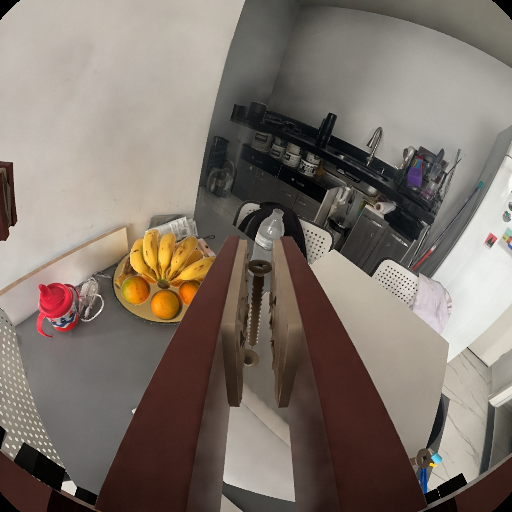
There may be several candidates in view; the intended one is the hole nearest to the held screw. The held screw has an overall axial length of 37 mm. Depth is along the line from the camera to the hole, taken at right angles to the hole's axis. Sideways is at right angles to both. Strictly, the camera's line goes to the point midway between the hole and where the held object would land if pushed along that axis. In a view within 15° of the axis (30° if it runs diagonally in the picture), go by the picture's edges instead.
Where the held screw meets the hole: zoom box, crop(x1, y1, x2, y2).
crop(220, 280, 320, 380)
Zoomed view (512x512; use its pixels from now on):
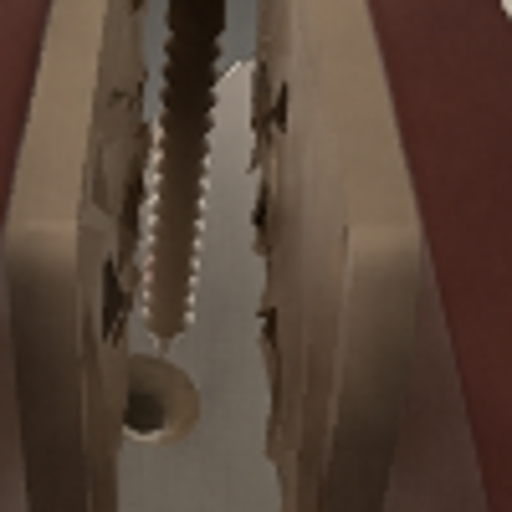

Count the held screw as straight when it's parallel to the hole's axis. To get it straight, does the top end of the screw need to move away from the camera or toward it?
Toward

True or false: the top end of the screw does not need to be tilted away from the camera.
True

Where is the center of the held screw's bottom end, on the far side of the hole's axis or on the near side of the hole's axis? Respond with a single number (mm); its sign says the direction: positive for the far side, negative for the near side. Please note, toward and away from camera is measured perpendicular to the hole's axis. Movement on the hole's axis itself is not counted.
2.3

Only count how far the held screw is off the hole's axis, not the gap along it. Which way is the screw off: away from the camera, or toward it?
away

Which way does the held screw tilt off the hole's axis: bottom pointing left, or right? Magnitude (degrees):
14 degrees right

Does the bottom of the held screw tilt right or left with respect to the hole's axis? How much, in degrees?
14 degrees right

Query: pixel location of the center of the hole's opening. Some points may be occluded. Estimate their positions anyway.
(149, 400)

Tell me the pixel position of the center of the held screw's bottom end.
(162, 361)

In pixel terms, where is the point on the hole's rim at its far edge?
(167, 367)

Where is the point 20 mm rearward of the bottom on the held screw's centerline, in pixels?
(182, 155)

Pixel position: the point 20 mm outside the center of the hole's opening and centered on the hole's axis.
(229, 256)

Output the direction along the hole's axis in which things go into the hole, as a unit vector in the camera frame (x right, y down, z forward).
[-0.26, 0.75, 0.60]

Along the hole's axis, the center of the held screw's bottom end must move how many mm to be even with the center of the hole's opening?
2.0 mm

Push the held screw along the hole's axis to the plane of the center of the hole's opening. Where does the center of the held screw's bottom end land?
(155, 373)

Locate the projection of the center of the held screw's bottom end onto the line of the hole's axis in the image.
(155, 388)
